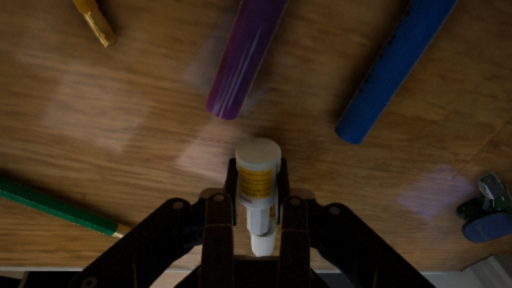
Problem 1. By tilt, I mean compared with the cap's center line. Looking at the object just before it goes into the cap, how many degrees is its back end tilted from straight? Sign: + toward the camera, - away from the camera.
-5°
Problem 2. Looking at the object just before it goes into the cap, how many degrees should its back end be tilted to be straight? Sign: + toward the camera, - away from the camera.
+5°
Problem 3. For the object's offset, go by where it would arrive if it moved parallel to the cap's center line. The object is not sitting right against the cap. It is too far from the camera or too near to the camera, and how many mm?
Too near to the camera, by 7.0 mm.
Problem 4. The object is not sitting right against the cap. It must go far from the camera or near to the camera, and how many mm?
Far from the camera, by 7.0 mm.
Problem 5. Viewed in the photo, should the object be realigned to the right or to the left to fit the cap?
Right
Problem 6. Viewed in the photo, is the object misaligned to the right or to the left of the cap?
Left
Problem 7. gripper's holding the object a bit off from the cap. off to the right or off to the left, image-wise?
to the left
